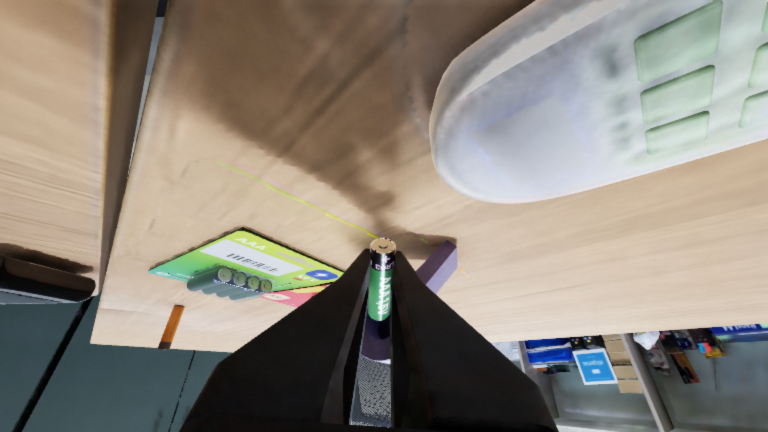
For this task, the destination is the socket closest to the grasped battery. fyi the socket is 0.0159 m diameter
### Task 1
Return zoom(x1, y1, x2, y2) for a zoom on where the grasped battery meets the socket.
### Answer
zoom(330, 250, 440, 360)
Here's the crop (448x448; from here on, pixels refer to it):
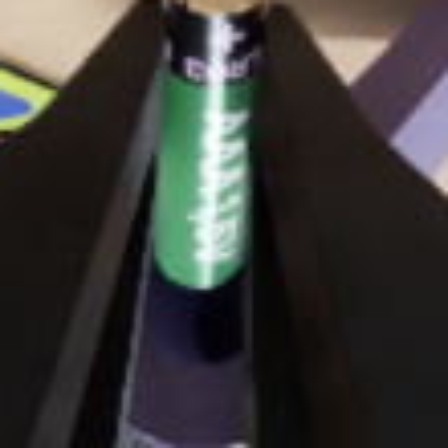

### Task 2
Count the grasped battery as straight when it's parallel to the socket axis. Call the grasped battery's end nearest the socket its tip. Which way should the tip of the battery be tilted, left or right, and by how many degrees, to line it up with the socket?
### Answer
Right, 15 degrees

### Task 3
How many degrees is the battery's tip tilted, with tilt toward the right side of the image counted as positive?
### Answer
-15°

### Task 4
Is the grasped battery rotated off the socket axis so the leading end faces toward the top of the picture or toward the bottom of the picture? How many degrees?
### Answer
24° down

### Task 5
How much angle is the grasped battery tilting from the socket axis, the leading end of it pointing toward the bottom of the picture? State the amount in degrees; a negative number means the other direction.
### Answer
24

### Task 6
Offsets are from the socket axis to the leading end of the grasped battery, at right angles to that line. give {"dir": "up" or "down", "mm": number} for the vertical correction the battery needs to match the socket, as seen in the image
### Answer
{"dir": "down", "mm": 3.9}

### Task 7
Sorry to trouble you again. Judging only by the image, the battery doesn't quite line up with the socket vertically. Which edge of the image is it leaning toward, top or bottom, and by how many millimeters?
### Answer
Top, 3.9 mm
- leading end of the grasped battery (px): (198, 252)
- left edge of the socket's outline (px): (142, 295)
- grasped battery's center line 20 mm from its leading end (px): (205, 141)
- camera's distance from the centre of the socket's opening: 14.6 cm
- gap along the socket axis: 4.2 mm
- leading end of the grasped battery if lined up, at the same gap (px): (196, 286)
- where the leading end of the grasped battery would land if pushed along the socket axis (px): (206, 259)
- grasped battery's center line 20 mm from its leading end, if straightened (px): (150, 214)
